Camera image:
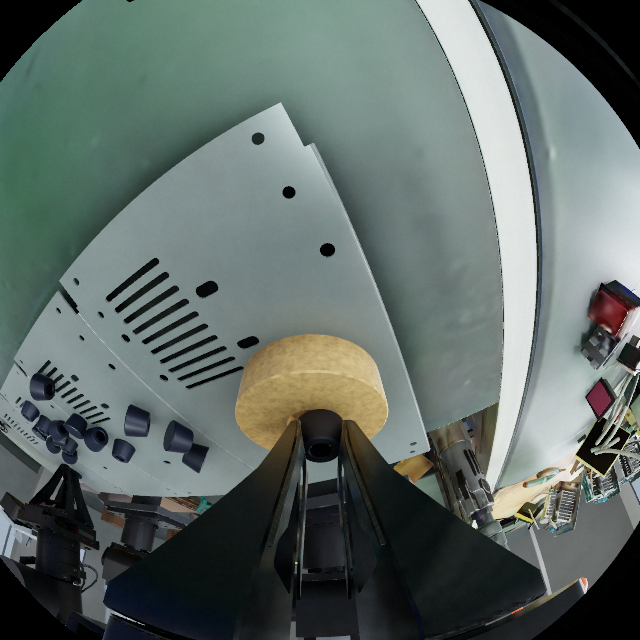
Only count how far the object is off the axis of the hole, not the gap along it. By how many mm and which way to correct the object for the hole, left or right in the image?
2.9 mm left

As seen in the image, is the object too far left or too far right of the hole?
Too far right

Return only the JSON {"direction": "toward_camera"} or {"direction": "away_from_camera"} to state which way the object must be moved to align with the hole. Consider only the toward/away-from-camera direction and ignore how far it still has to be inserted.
{"direction": "away_from_camera"}

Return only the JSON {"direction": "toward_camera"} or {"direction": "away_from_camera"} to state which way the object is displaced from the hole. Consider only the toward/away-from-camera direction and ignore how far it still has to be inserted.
{"direction": "toward_camera"}

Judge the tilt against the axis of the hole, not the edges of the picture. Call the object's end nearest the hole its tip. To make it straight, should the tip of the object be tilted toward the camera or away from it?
The tip should be tilted 13° toward the camera.
